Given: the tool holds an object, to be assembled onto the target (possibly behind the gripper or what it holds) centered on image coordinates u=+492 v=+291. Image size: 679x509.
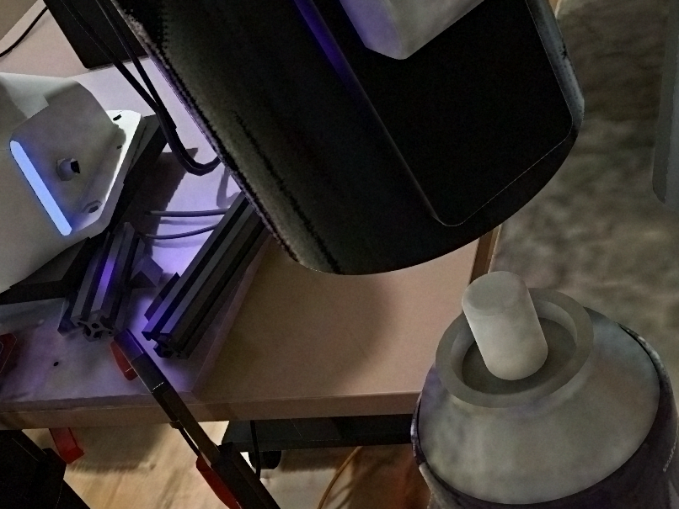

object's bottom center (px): (419, 150)
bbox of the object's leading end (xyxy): [271, 45, 583, 275]
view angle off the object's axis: 57°
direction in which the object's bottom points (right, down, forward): [0.42, 0.66, 0.62]
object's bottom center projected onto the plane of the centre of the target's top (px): (478, 301)

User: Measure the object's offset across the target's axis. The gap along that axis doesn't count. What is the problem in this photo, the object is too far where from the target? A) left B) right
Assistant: A

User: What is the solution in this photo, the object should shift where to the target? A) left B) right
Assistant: B

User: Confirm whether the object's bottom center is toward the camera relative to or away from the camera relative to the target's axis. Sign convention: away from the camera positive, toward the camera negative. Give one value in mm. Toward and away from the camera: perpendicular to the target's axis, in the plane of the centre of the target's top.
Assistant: -1.2

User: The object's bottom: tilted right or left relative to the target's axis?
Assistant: right

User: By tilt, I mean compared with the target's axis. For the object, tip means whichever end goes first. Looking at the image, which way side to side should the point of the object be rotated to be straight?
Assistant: Left

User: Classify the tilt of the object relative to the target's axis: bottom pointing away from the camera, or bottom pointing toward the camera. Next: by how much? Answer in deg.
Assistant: away, 1°

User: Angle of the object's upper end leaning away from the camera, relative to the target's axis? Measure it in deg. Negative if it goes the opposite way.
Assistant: -1
